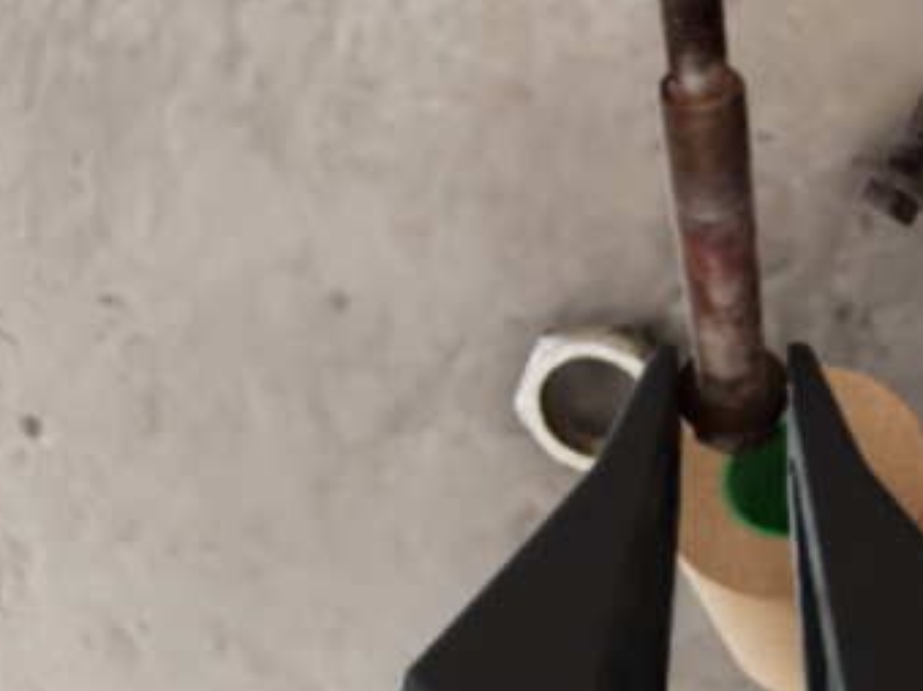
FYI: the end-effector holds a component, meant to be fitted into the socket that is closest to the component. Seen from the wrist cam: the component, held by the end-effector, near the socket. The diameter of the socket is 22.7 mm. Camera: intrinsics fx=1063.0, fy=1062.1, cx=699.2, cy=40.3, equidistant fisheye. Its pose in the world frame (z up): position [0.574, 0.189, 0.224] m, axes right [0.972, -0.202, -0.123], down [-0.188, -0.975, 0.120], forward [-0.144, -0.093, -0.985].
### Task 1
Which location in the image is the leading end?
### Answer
(736,422)
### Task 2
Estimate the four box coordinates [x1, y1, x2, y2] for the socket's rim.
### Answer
[727, 420, 857, 532]
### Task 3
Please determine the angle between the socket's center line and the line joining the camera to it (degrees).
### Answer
30
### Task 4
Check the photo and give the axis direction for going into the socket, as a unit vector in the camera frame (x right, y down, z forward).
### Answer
[0.21, 0.78, 0.58]
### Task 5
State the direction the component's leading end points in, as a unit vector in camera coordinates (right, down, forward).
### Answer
[0.08, 0.80, 0.59]
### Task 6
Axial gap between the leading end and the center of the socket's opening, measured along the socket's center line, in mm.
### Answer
21 mm
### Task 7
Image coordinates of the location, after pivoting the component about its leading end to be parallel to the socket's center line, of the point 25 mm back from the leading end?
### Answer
(703,329)
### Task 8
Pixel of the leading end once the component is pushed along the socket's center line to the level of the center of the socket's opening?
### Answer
(759,483)
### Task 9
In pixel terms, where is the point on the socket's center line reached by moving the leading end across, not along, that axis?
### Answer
(772,413)
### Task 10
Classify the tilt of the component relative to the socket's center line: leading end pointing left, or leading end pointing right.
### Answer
Left
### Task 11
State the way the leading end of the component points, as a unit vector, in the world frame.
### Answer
[-0.15, -0.85, -0.50]
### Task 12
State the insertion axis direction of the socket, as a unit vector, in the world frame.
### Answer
[-0.02, -0.86, -0.51]
